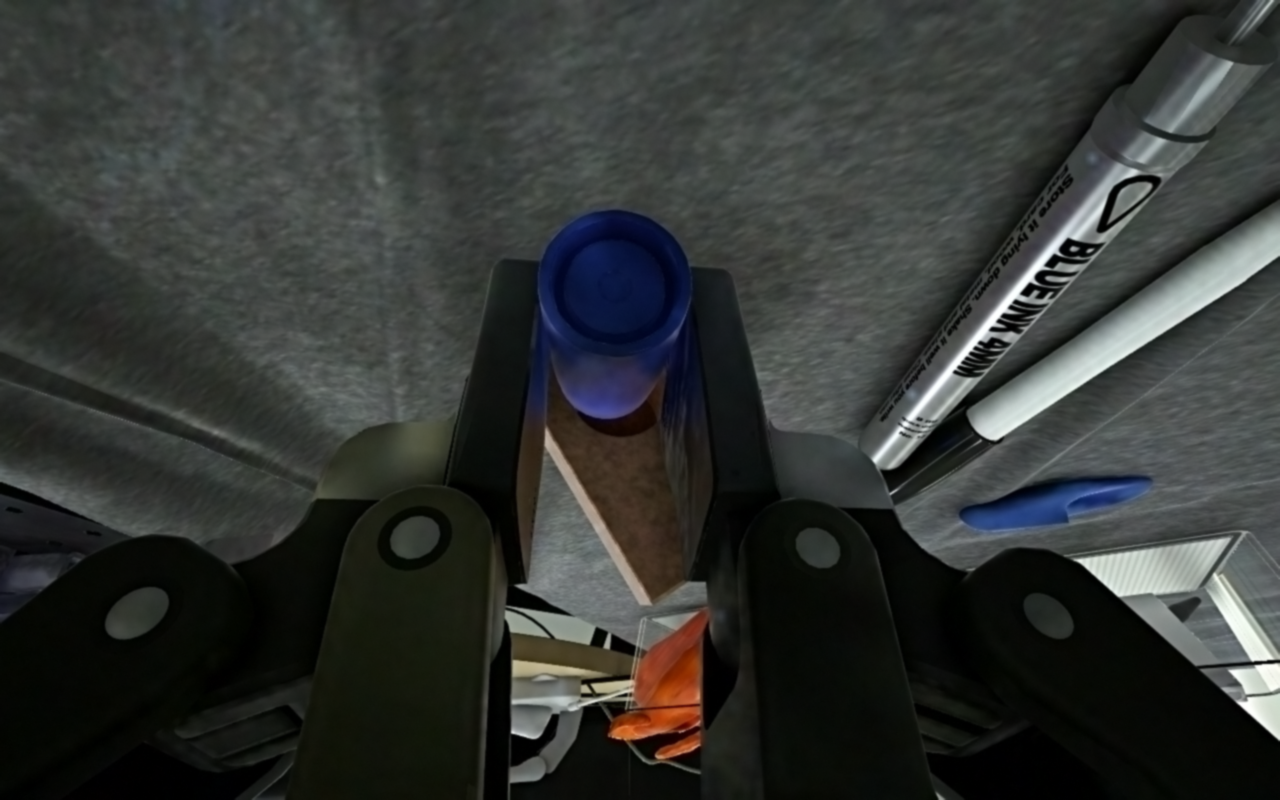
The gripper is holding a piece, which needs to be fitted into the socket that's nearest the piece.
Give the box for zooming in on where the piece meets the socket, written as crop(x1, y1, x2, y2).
crop(350, 100, 750, 500)
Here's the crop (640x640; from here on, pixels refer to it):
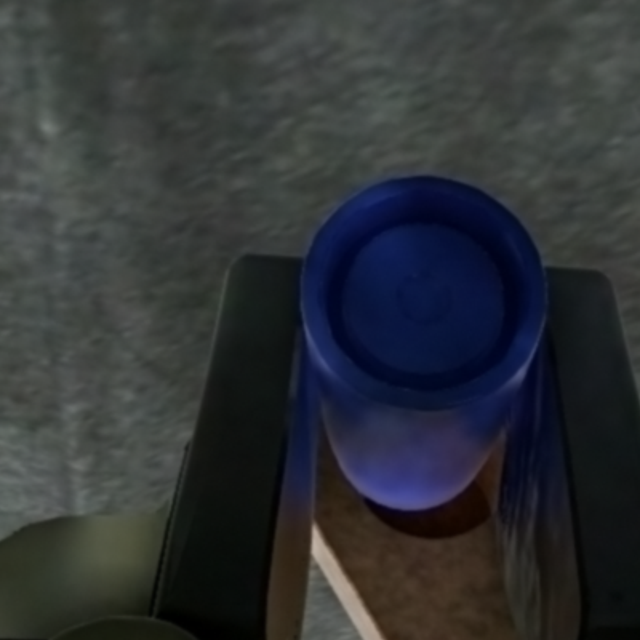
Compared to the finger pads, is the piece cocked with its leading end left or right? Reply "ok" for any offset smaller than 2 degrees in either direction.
ok
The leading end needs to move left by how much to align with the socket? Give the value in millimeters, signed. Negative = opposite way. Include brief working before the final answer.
Leading end at (410, 435), socket at (433, 460)
Gap along the axis ≈ 8.3 mm
Pushed straight in, it lands at (409, 459)
Its miss has a component of 23.9 px left
Scale that way ≈ 8.37 px/mm
Offset = 23.9 / 8.37 = 2.9 mm
Answer: -2.9
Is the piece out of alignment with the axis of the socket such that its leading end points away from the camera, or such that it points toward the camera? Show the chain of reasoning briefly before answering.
If it were straight, the piece would be seen about 21° from end-on
It's seen about 12° from end-on
Its rear end leans 21 - 12 = 9° toward the camera, so its leading end points away from the camera
Answer: away
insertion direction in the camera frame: [-0.07, 0.31, 0.95]
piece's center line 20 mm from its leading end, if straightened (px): (414, 359)
